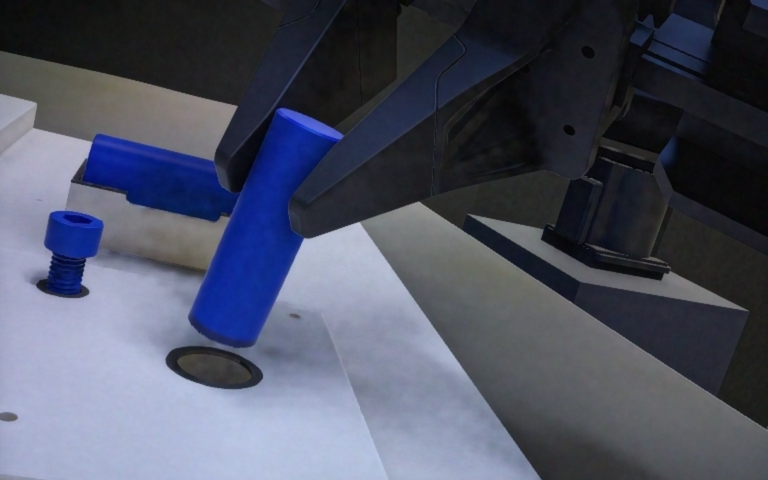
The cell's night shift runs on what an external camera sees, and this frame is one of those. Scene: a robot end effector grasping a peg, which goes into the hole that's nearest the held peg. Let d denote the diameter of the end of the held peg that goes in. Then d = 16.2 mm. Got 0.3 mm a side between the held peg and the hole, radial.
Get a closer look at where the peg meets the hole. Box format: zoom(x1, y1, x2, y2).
zoom(40, 80, 440, 480)
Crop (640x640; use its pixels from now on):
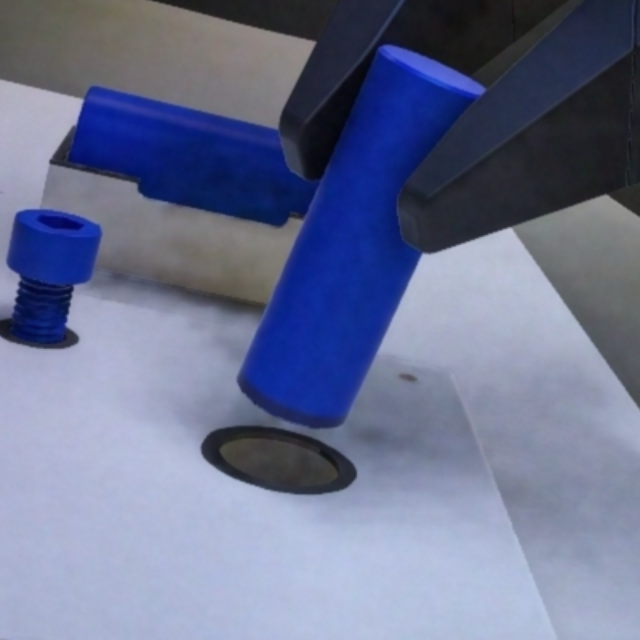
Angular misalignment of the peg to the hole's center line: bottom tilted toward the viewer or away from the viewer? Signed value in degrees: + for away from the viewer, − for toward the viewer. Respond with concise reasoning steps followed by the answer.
If it were straight, the peg would be seen about 69° from end-on
It's seen about 67° from end-on
Its rear end leans 69 - 67 = 2° toward the viewer, so its bottom points away from the viewer
Answer: 2
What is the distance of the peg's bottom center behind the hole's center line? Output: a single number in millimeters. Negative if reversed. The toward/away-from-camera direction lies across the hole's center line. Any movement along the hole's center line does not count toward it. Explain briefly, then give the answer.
Bottom at (291, 399), hole at (280, 458)
Gap along the axis ≈ 10.2 mm
Pushed straight in, it lands at (274, 466)
Its miss has a component of 9.2 px toward the viewer
Scale that way ≈ 2.86 px/mm
Offset = 9.2 / 2.86 = 3.2 mm
Answer: -3.2
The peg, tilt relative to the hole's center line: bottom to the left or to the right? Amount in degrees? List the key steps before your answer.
Bottom at (291, 399)
30 mm back along its center line: (377, 206)
If it were straight, that would be at (343, 193)
The difference has a component of 35.8 px to the right
At about 7.6 px/mm, that's 35.8 / 7.6 = 4.7 mm
Its rear end leans asin(4.7 / 30) = 9° that way, so its bottom points to the left
Answer: 9° left
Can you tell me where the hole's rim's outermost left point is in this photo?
(219, 445)
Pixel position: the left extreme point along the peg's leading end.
(235, 378)
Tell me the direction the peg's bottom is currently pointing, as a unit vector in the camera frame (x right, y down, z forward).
[-0.42, 0.88, 0.22]
